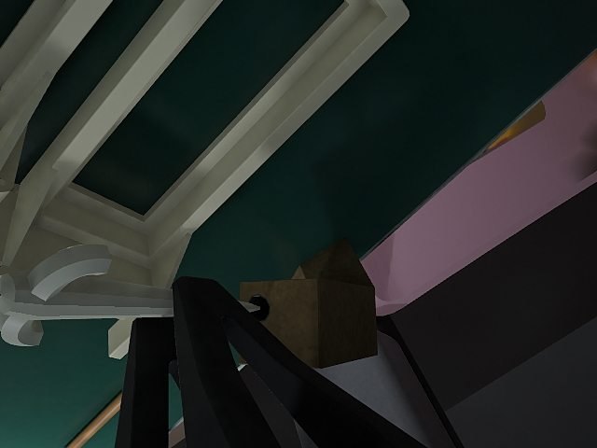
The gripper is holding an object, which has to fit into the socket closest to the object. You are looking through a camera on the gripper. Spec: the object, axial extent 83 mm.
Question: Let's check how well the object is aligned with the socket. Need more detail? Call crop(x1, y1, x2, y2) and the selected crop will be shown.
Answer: crop(200, 280, 300, 380)
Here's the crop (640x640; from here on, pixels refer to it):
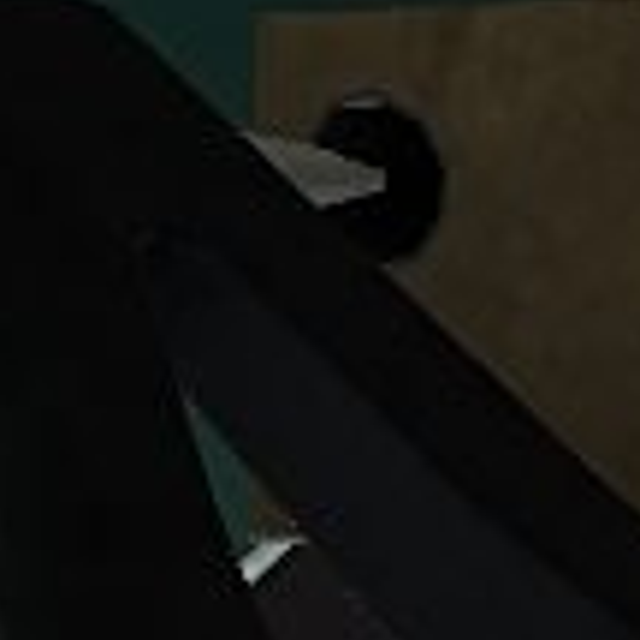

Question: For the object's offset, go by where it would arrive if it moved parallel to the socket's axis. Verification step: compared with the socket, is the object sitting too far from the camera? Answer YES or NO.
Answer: NO

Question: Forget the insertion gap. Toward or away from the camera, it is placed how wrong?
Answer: Too much toward the camera

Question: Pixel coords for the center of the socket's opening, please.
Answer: (373, 179)

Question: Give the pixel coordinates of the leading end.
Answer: (378, 180)

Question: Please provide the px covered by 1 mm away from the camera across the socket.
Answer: 15.0

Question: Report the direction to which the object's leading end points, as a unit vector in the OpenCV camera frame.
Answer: [0.50, 0.19, 0.84]

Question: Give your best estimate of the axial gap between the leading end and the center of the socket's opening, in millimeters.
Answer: 1.9

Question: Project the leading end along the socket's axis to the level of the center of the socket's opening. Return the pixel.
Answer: (397, 181)

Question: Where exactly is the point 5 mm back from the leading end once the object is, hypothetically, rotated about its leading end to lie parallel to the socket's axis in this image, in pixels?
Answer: (326, 179)
